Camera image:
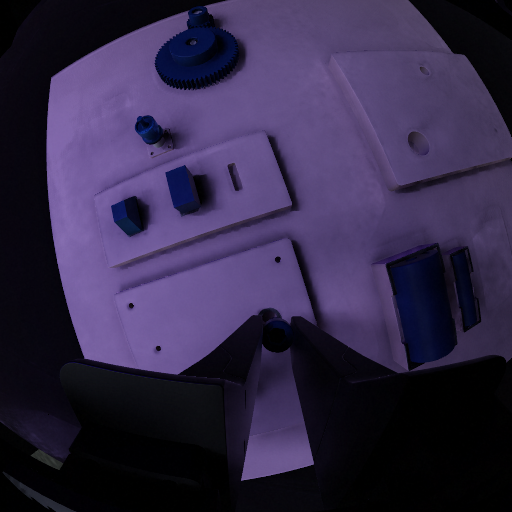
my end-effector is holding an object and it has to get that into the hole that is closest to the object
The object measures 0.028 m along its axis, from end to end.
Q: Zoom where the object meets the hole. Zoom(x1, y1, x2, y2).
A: zoom(210, 290, 310, 390)
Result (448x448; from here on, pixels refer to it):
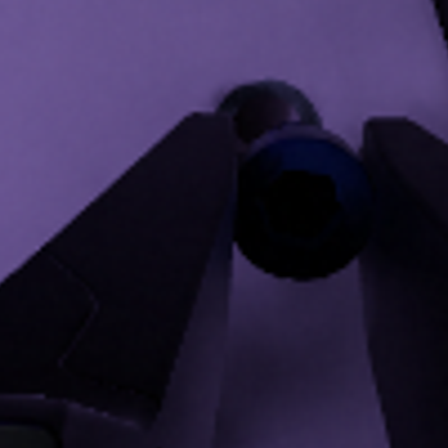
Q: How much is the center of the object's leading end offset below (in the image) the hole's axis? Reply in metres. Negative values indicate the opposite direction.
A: -0.0006
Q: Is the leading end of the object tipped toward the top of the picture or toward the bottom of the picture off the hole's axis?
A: Down
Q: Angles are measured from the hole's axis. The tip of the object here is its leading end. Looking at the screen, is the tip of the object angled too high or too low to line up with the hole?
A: Too low
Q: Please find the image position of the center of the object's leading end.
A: (293, 158)
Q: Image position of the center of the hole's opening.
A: (266, 131)
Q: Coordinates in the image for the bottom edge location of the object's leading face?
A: (293, 195)
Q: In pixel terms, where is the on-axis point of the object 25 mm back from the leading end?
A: (300, 203)
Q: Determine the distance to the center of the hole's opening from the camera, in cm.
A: 14.5 cm
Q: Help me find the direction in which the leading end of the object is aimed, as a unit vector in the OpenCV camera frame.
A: [0.05, 0.11, 0.99]
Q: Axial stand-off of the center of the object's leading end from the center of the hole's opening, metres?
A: Hard to tell from nearly end-on: probably 0.0120 to 0.0270 m. A look from the side would help.
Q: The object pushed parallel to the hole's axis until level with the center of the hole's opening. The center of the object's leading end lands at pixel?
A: (286, 126)
